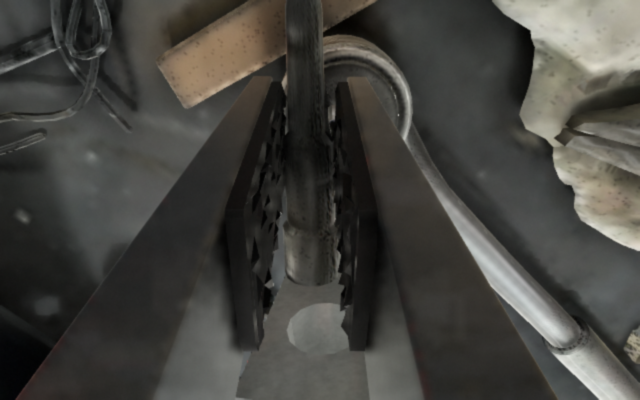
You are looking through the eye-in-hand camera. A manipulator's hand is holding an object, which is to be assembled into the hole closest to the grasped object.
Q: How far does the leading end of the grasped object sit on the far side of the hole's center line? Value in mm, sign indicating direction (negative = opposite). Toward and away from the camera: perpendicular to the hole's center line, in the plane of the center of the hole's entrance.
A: 5.2
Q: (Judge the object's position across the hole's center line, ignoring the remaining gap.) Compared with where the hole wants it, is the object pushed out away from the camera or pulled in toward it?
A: Pushed out
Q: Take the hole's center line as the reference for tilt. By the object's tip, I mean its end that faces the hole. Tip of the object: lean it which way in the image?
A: Right
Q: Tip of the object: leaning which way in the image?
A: Left
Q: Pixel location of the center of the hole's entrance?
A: (324, 326)
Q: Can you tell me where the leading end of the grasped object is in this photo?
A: (312, 270)
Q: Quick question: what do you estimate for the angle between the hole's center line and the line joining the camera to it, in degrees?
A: 46 deg
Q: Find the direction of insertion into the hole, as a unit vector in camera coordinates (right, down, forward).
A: [0.09, 0.89, 0.46]
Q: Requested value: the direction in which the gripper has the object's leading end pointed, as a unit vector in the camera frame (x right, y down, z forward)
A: [0.02, 0.89, 0.46]
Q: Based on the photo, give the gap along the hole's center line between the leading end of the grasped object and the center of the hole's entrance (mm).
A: 14.2 mm
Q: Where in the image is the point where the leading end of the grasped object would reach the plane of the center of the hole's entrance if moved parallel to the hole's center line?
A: (317, 313)
